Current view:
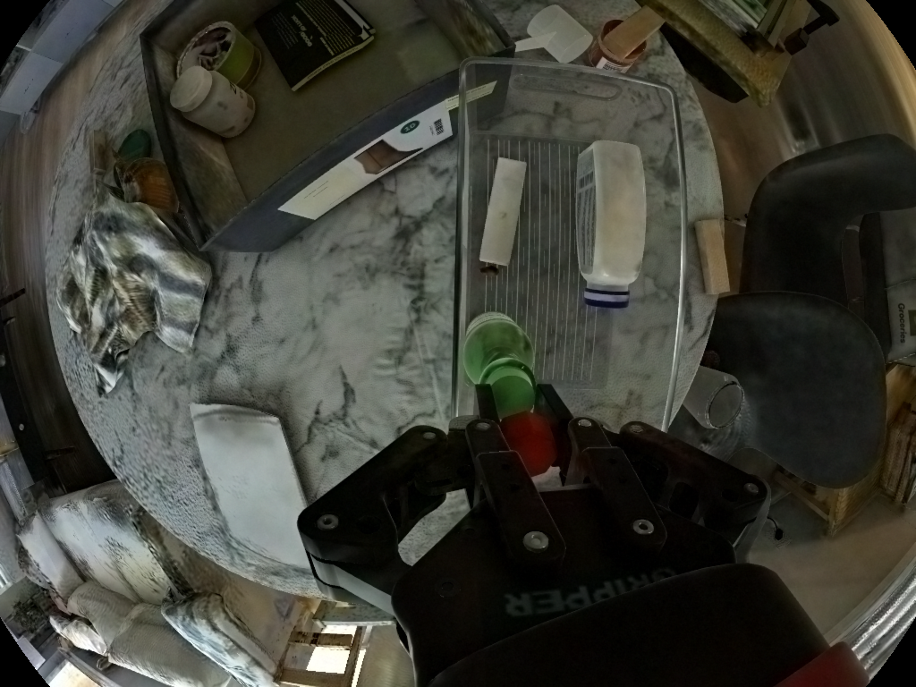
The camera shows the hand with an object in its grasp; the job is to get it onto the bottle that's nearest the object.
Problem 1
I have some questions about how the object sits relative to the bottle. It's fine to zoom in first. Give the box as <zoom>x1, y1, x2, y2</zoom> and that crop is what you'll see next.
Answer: <zoom>450, 330, 590, 470</zoom>
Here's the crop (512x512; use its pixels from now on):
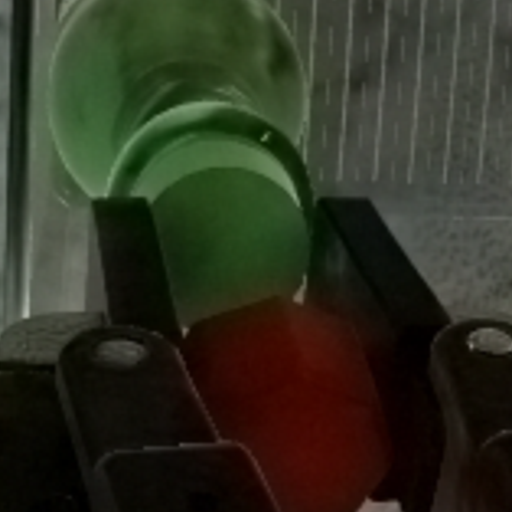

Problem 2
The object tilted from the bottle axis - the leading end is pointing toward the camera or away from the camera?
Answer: toward

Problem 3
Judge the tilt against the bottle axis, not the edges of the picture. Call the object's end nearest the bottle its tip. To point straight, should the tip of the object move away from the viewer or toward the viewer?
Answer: away

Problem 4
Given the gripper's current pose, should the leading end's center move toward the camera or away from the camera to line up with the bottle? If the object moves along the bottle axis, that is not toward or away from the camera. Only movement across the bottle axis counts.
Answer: toward

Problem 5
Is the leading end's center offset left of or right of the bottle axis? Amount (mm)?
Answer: 0.0 mm

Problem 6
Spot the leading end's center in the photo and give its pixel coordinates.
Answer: (264, 389)

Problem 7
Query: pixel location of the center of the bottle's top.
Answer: (223, 252)

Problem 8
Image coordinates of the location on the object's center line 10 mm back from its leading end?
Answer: (279, 447)

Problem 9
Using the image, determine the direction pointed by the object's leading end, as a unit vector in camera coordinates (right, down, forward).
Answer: [-0.02, -0.39, 0.92]

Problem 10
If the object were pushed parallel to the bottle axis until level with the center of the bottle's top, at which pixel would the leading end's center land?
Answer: (243, 319)
